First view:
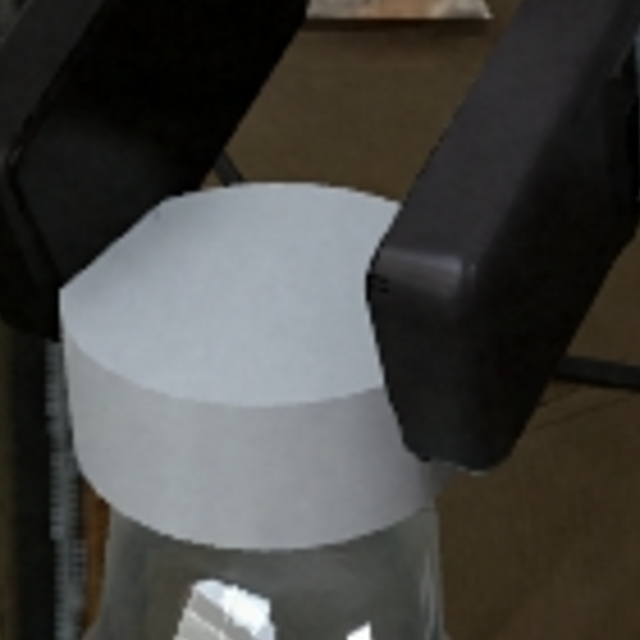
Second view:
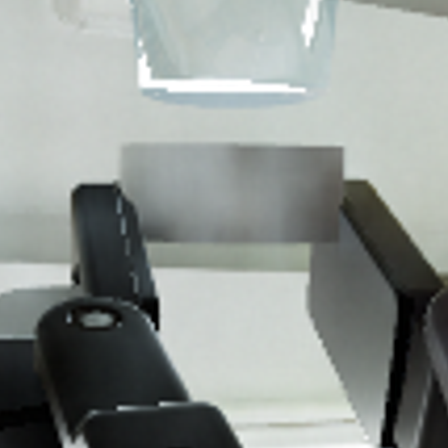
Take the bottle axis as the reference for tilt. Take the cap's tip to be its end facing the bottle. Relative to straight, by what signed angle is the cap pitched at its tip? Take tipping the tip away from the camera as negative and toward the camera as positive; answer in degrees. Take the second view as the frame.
+7°

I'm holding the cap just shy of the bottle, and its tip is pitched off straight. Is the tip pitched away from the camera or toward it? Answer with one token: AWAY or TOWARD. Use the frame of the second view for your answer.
TOWARD

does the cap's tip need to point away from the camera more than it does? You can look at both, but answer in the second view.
yes
